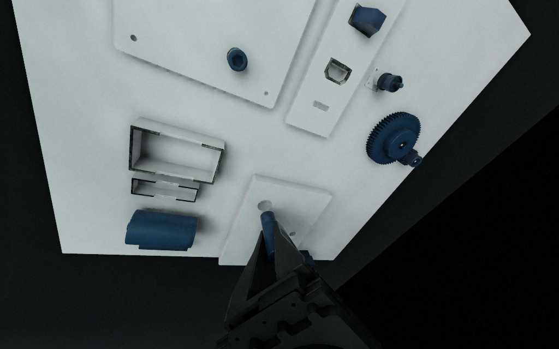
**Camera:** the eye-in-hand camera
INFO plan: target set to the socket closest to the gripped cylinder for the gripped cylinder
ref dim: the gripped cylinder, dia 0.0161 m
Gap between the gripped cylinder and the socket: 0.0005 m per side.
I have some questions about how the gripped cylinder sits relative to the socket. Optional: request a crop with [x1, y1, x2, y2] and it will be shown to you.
[230, 160, 330, 260]
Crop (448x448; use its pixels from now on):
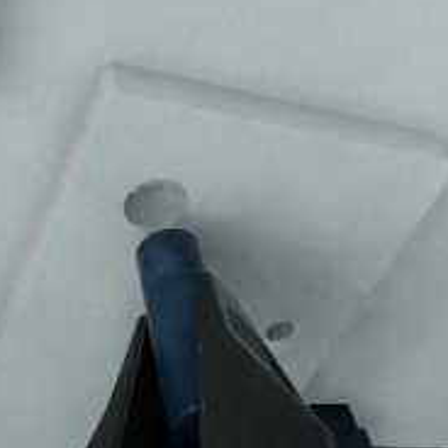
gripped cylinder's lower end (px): [167, 251]
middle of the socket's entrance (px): [156, 204]
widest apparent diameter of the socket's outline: 66 px
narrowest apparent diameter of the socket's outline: 47 px
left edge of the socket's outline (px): [124, 213]
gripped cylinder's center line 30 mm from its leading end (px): [191, 349]
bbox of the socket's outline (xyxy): [123, 179, 188, 228]
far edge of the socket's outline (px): [161, 226]
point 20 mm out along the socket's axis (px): [170, 261]
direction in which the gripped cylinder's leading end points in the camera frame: [-0.23, -0.53, 0.82]
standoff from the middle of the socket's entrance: 15.1 mm
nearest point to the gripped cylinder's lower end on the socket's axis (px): [167, 247]
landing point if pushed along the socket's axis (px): [156, 208]
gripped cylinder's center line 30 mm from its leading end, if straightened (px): [192, 352]

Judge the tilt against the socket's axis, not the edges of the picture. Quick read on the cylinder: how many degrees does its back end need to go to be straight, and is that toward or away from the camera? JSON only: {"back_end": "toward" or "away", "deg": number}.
{"back_end": "away", "deg": 2}

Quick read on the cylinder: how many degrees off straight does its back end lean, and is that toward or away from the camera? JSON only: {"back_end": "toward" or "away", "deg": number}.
{"back_end": "toward", "deg": 2}

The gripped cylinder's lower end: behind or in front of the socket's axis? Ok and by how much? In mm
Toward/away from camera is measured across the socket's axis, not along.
behind, 1.6 mm
